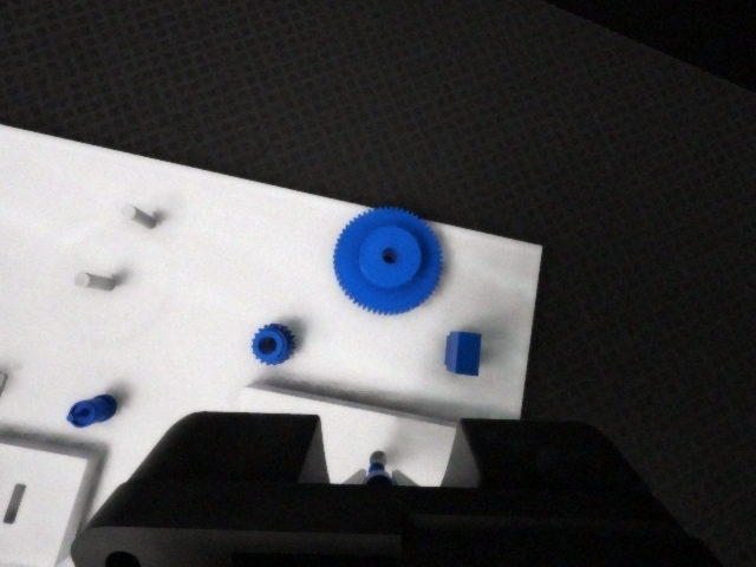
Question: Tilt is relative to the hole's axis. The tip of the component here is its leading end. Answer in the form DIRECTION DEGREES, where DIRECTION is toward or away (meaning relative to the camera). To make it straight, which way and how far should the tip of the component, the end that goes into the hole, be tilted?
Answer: toward 5.9
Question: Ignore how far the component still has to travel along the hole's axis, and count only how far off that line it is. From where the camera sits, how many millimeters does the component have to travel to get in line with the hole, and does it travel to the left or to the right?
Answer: 2.1 mm, to the right
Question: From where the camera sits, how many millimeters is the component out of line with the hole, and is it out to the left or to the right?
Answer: 2.1 mm, to the left
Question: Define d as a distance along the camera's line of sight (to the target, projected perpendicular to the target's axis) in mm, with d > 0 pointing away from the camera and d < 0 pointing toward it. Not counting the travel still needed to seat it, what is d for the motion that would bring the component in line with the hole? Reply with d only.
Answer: -2.0
